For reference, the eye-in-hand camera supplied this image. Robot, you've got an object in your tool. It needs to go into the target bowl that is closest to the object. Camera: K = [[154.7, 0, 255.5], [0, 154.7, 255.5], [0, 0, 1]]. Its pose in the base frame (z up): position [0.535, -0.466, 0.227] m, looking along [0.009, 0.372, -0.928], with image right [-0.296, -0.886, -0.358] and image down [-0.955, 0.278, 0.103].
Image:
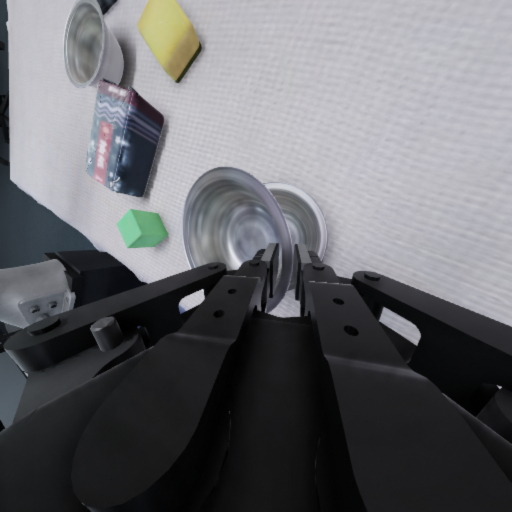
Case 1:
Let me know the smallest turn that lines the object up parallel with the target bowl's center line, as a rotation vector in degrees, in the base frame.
[17, 4, 0]
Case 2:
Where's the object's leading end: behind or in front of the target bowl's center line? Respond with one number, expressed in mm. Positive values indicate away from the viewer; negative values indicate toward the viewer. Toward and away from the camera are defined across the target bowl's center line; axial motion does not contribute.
11.6
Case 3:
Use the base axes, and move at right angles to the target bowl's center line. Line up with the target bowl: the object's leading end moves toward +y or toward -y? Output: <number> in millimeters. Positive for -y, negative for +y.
11.8
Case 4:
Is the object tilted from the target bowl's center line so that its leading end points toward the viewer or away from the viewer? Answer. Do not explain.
toward
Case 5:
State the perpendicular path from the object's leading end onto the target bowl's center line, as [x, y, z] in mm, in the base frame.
[-1.1, -11.8, 0.0]
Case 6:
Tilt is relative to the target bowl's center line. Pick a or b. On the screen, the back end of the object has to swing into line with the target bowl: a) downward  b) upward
b
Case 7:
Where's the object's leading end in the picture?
(253, 241)
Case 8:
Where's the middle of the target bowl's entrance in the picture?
(268, 239)
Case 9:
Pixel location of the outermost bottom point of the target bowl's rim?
(269, 287)
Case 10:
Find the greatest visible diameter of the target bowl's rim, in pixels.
99
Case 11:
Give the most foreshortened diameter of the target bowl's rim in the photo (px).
94
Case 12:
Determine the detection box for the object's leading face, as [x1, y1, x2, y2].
[230, 209, 281, 271]
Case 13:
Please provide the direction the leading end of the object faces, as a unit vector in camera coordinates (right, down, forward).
[0.59, -0.24, 0.77]
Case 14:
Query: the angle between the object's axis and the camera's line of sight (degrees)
39
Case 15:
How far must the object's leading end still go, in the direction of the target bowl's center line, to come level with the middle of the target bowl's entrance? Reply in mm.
Hard to tell from this far: about 9 to 29 mm. A closer look would settle it.
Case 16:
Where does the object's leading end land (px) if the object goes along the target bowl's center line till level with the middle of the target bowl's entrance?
(259, 241)
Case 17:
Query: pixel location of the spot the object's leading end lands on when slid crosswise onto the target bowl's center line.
(262, 239)
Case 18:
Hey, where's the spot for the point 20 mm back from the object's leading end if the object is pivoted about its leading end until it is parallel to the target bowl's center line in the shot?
(245, 242)
